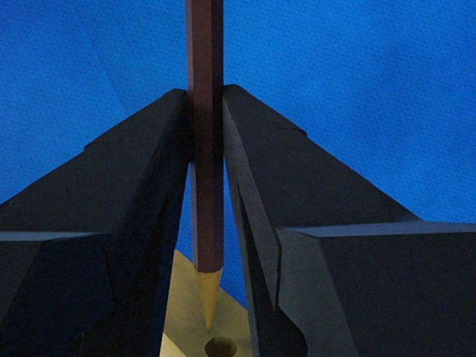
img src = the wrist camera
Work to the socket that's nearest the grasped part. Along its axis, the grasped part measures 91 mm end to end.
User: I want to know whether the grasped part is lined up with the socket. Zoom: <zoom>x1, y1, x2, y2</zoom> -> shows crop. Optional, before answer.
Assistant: <zoom>120, 187, 290, 357</zoom>
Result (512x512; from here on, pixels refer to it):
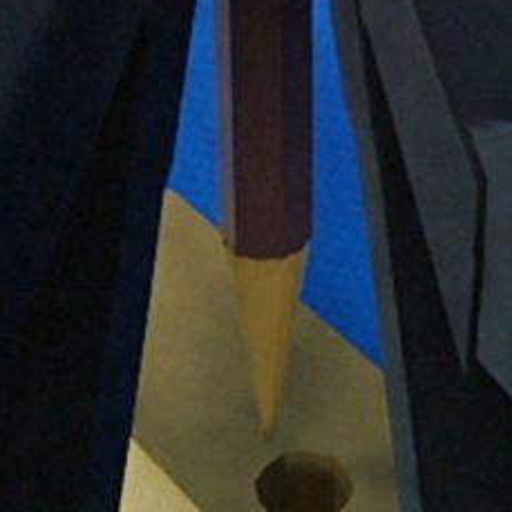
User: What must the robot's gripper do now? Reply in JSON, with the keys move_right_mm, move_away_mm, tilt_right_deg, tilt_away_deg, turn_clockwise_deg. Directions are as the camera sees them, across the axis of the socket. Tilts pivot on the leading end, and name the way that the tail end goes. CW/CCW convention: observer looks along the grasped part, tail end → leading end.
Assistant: {"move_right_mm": 2.8, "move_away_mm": -2.2, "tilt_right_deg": 0, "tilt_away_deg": -5, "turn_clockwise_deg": 0}
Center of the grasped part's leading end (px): (269, 442)
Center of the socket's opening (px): (304, 487)
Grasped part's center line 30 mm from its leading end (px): (263, 120)
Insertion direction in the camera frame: [-0.01, 0.86, 0.51]
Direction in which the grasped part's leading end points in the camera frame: [-0.01, 0.90, 0.43]
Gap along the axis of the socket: 2.9 mm
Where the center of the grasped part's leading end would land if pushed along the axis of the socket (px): (269, 467)
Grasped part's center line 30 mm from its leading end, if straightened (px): (261, 140)
